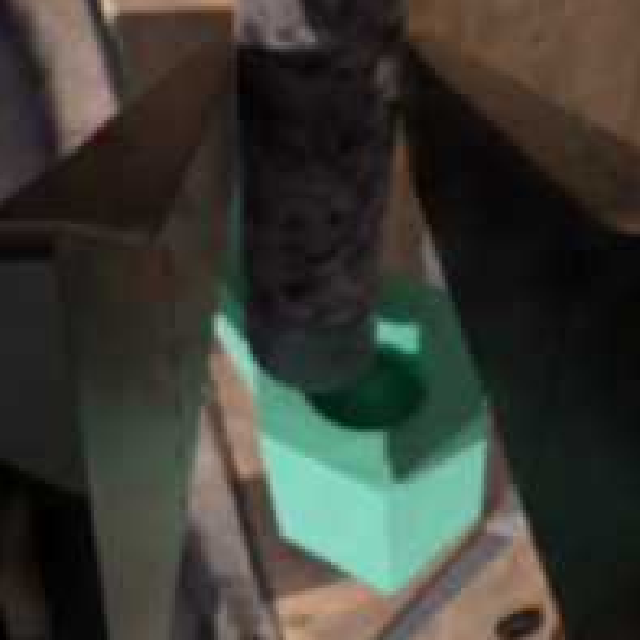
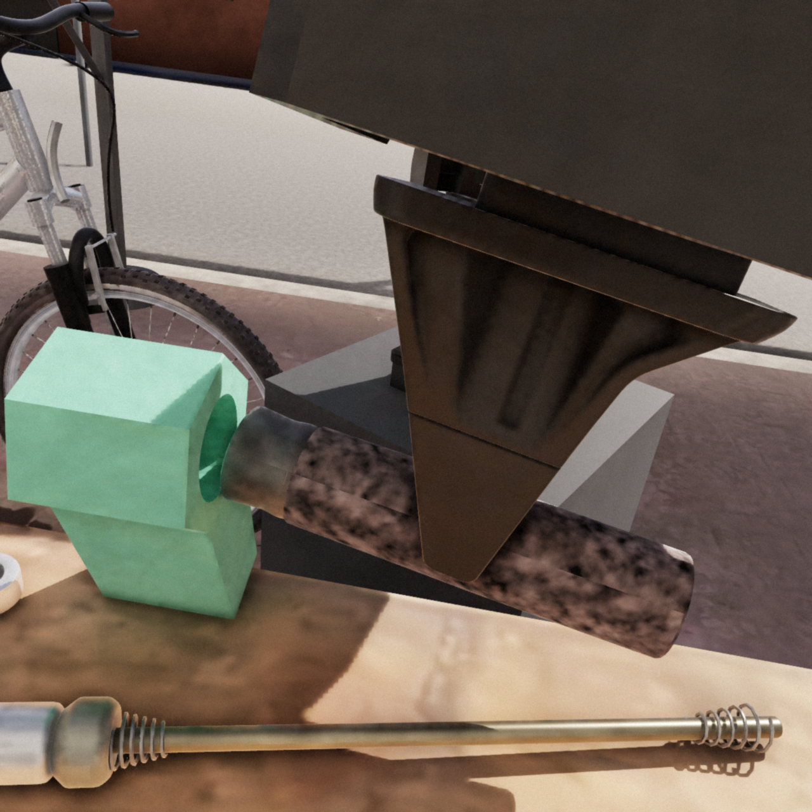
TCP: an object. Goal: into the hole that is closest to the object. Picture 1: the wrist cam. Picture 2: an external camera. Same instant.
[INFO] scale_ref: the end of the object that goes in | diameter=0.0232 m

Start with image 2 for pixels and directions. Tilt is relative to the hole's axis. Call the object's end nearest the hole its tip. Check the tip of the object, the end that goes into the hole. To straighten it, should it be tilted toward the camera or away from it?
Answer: Toward the camera
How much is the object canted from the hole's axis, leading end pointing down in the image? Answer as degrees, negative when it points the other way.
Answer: -10
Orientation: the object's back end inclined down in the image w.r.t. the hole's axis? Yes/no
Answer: Yes
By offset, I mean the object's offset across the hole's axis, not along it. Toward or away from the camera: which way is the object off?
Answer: Away from the camera
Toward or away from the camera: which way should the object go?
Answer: Toward the camera
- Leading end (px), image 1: (310, 336)
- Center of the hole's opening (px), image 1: (361, 357)
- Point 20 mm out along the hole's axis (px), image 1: (355, 285)
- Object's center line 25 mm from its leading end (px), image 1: (312, 223)
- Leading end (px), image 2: (240, 451)
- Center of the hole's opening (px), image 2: (219, 447)
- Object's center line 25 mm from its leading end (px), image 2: (342, 488)
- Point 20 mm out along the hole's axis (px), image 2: (309, 463)
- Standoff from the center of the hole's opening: 2 mm
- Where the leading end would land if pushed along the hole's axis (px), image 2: (230, 449)
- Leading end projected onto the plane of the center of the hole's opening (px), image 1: (311, 343)
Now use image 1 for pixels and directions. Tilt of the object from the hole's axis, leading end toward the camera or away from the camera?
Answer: Toward
